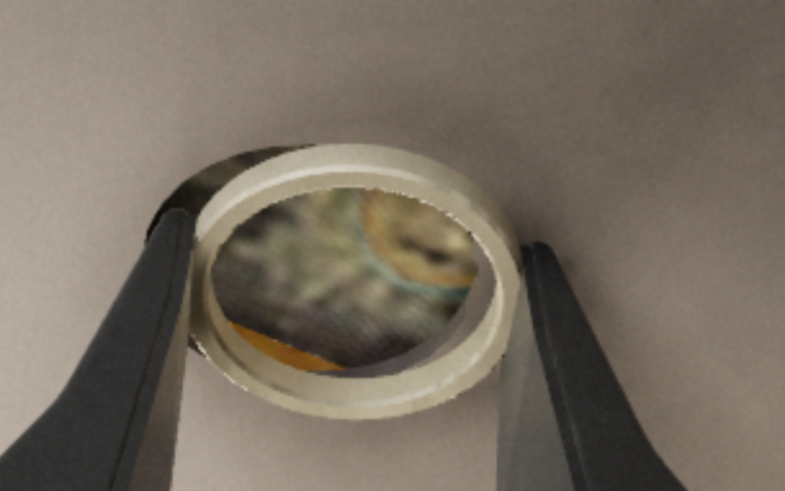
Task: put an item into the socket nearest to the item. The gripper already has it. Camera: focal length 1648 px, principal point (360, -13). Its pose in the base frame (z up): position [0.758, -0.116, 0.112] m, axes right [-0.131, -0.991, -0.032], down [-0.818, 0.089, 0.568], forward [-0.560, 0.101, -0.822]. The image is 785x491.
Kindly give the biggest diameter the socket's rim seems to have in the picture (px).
336 px
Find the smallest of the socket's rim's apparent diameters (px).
241 px
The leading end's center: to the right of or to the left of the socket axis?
right
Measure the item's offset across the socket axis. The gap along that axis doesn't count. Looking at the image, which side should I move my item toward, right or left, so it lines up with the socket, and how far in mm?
Left, 4.0 mm
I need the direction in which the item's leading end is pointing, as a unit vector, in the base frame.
[-0.03, 0.02, -1.00]
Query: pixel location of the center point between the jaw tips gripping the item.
(359, 283)
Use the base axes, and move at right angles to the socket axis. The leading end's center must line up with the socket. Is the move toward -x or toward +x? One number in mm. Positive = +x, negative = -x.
-1.0
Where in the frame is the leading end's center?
(353, 275)
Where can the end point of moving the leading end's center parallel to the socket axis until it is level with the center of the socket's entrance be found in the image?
(354, 262)
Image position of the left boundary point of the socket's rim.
(140, 262)
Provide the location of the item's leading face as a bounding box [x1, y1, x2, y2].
[184, 142, 523, 395]
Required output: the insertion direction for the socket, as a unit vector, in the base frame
[0.00, 0.00, -1.00]
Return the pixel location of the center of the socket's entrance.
(309, 273)
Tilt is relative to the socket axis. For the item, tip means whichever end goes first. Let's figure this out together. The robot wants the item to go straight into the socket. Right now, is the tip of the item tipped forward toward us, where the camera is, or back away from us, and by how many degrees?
Back away from us, 2 degrees.
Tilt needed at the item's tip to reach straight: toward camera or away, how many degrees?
Toward, 2°
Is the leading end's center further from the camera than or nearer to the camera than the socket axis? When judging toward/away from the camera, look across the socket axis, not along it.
nearer
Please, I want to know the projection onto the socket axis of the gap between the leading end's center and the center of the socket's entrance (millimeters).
1.7 mm
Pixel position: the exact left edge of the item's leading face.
(183, 265)
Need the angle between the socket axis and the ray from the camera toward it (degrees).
45°
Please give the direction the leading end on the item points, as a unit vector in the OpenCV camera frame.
[0.02, -0.54, 0.84]
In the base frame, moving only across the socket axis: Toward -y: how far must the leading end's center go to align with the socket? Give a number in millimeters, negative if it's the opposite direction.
-4.2
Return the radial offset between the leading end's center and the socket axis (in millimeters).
4.3 mm
